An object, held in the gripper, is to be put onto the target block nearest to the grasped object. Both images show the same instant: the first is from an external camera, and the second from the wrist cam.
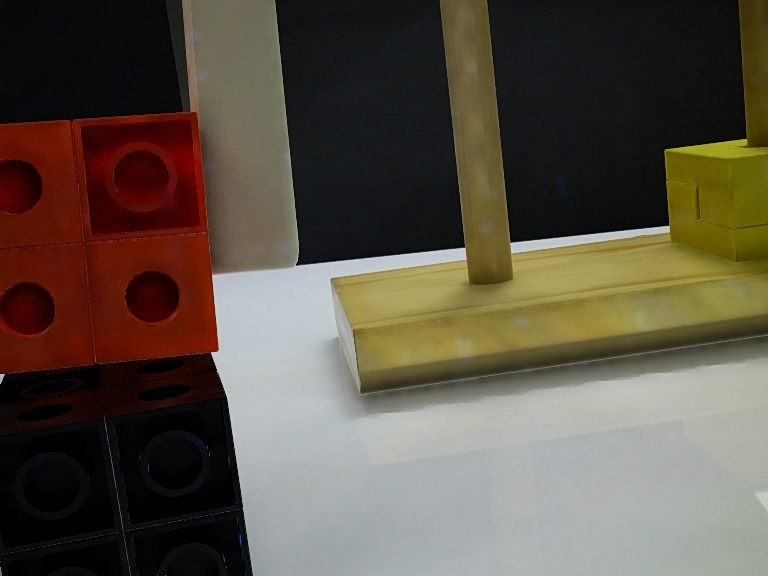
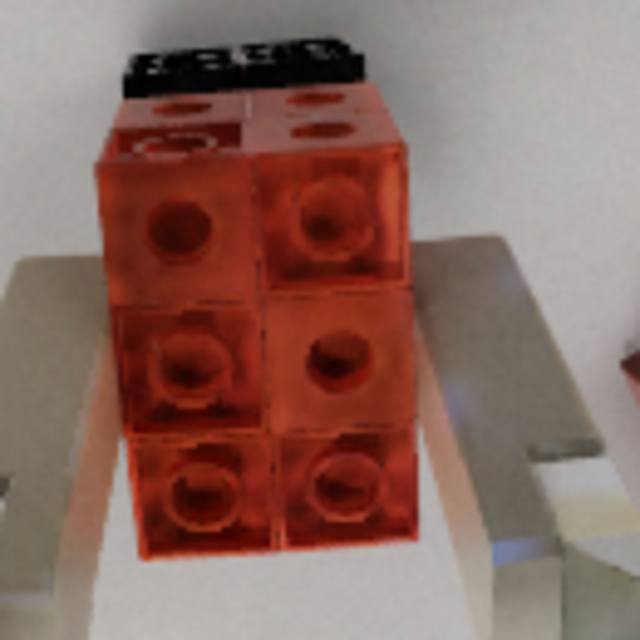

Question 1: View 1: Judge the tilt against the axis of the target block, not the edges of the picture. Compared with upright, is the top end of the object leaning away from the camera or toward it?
away
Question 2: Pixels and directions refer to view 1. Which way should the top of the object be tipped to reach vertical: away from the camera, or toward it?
toward
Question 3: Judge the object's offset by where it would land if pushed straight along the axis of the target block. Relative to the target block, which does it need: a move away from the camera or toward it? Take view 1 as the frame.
toward
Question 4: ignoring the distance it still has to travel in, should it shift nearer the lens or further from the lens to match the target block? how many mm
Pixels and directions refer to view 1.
nearer the lens, 3 mm
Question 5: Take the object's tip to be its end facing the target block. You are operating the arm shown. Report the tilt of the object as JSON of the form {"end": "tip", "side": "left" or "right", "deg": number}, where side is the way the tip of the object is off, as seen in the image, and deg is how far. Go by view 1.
{"end": "tip", "side": "left", "deg": 4}
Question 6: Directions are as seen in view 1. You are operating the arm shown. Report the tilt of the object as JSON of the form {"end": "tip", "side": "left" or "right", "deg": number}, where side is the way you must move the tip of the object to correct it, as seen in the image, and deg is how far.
{"end": "tip", "side": "right", "deg": 4}
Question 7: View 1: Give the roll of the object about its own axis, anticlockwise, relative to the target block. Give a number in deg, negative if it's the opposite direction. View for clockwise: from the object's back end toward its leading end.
-1
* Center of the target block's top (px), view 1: [106, 375]
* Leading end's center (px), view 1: [103, 344]
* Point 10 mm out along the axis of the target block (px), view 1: [97, 321]
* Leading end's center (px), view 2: [261, 268]
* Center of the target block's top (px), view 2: [259, 241]
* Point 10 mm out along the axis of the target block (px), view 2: [263, 255]
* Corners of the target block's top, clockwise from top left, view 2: [118, 73], [366, 50], [391, 396], [155, 421]
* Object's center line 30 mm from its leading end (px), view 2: [264, 343]
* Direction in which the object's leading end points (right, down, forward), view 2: [-0.01, -0.17, 0.98]
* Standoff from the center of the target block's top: 5 mm
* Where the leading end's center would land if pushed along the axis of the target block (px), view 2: [259, 261]
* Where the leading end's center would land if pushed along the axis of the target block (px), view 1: [108, 371]
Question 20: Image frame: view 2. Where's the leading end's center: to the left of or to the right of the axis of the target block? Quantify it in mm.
0 mm
